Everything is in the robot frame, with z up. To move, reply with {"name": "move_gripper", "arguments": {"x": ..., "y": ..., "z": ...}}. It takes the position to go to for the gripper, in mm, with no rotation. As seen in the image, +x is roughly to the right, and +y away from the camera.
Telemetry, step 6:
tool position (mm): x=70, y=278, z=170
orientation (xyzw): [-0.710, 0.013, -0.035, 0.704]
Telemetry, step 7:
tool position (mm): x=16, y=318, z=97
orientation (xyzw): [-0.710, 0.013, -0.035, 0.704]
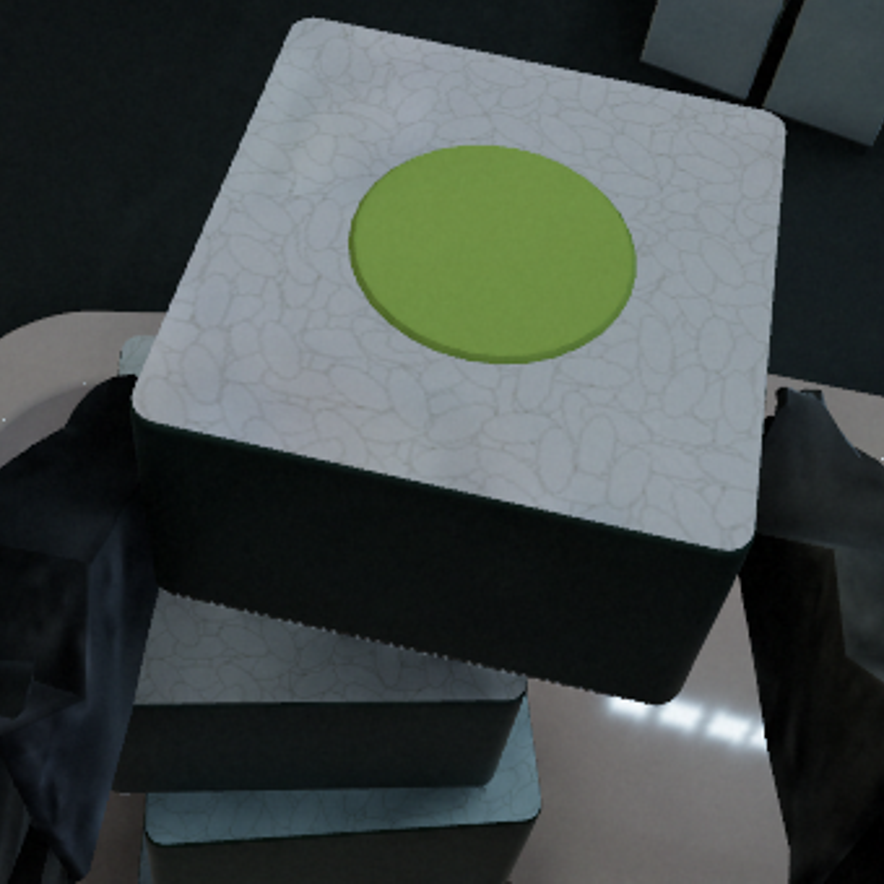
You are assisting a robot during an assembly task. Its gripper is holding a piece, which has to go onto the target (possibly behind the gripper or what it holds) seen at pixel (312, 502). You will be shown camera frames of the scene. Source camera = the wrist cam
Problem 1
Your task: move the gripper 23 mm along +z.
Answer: {"name": "move_gripper", "arguments": {"x": 16, "y": 318, "z": 120}}
